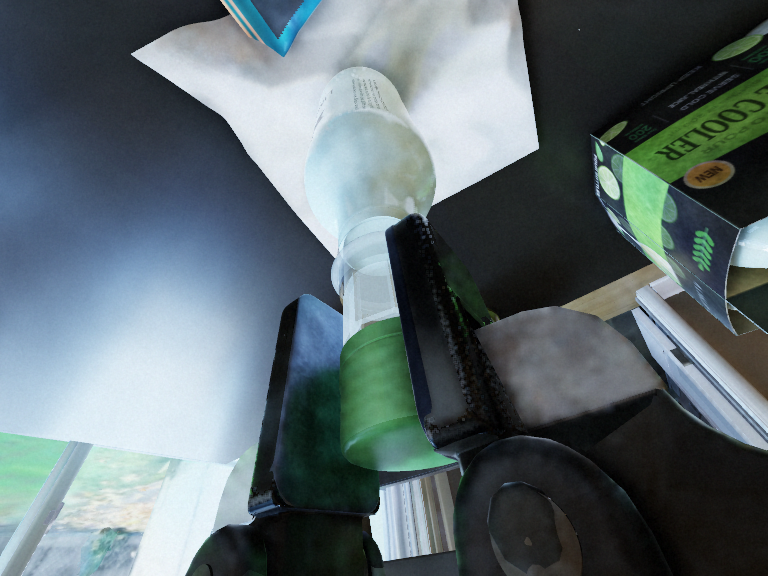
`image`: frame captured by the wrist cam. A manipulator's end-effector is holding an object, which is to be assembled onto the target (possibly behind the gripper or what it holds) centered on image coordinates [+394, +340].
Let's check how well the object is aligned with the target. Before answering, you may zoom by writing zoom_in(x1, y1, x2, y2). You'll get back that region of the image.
zoom_in(320, 270, 560, 510)
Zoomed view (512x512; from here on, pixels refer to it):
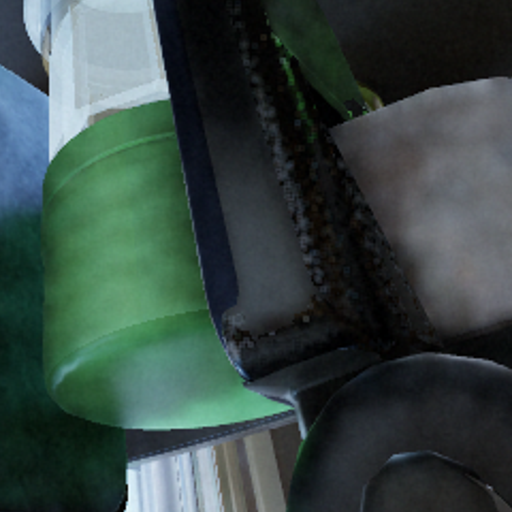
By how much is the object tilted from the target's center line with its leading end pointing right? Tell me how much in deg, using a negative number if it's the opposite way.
+1
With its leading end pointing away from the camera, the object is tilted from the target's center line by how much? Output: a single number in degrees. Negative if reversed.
+1
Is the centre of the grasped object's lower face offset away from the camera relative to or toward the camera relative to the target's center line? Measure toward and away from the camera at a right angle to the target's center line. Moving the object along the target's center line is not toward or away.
Away
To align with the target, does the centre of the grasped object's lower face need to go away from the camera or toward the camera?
Toward
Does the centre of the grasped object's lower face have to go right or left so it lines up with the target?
Left
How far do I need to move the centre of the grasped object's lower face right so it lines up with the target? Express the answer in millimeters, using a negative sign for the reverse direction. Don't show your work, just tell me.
-2
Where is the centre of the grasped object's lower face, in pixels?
[181, 184]
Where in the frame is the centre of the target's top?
[159, 151]
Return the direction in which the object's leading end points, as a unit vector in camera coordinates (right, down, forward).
[-0.09, -0.70, 0.71]
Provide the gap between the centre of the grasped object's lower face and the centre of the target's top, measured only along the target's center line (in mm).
3 mm
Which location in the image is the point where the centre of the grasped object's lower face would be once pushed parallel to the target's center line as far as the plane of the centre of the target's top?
[176, 158]
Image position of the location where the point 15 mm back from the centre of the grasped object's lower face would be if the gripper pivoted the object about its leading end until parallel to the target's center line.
[210, 352]
